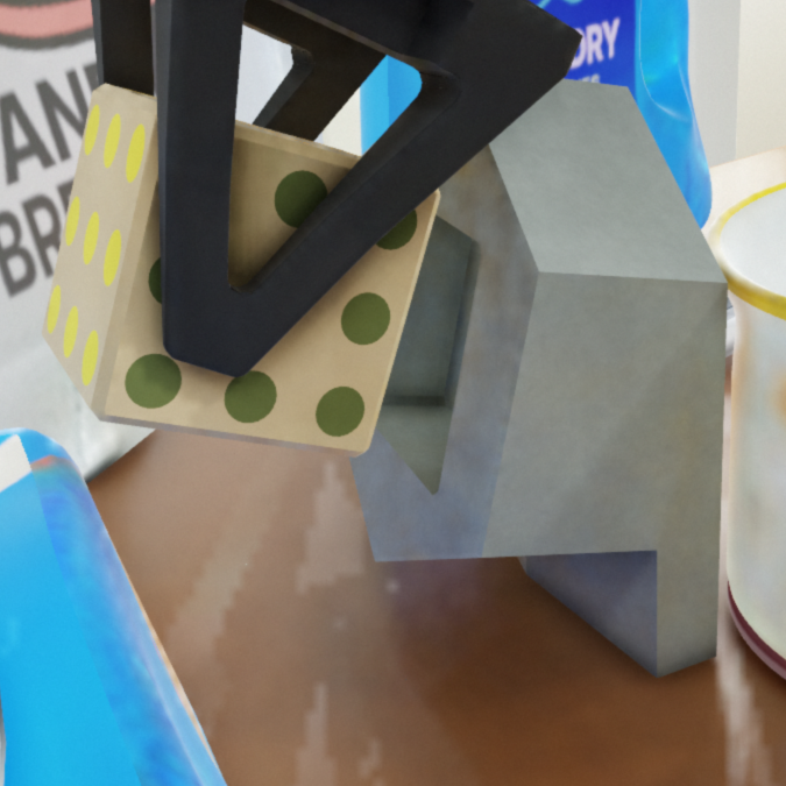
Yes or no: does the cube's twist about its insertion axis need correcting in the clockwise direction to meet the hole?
Yes
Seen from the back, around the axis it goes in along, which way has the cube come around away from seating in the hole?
Counterclockwise
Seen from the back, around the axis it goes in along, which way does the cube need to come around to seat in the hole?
Clockwise
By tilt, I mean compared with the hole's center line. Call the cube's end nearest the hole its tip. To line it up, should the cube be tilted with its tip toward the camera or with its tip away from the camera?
Tilt it 6° with its tip toward the camera.
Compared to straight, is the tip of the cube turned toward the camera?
No
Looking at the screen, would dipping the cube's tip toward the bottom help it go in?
No
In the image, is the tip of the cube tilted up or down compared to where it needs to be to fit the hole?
down
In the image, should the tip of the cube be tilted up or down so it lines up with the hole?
up
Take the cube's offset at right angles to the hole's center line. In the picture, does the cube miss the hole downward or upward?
It misses upward in the picture.
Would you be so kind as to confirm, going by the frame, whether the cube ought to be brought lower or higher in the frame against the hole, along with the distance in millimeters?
Lower, 8 mm
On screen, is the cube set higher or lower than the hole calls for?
higher
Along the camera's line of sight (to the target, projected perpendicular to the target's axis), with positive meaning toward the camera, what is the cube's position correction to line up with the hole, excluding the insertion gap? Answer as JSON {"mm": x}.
{"mm": -15}
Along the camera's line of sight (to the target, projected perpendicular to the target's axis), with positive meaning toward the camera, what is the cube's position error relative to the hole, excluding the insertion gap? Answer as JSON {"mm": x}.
{"mm": 15}
